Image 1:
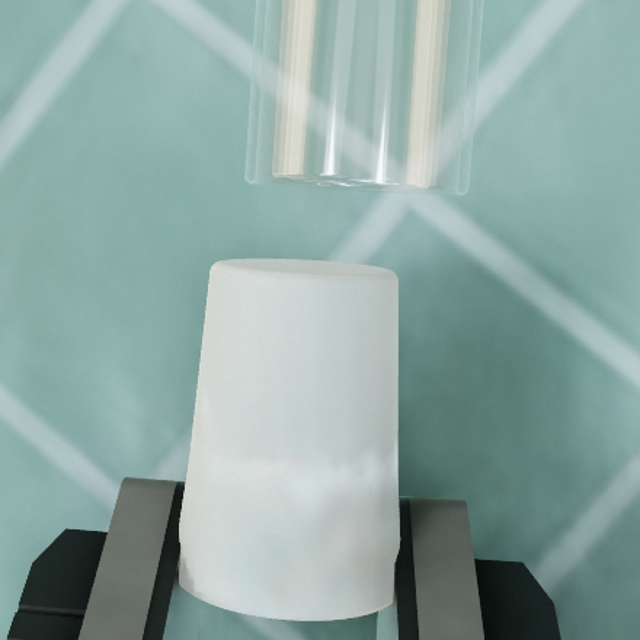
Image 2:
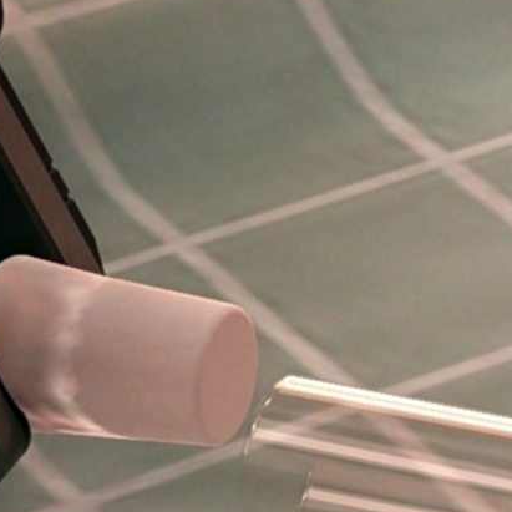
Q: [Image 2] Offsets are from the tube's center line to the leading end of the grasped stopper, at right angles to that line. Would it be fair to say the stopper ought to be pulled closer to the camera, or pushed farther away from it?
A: pushed

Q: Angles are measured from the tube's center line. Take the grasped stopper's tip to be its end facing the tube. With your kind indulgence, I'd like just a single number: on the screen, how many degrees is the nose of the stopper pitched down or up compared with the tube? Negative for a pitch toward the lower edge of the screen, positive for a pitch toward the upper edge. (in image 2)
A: +2°

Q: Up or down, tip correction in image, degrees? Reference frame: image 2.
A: Down 2°

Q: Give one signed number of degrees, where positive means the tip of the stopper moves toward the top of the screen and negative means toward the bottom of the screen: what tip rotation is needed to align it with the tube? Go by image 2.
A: -2

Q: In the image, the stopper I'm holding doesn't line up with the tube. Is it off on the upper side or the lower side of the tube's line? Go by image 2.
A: upper
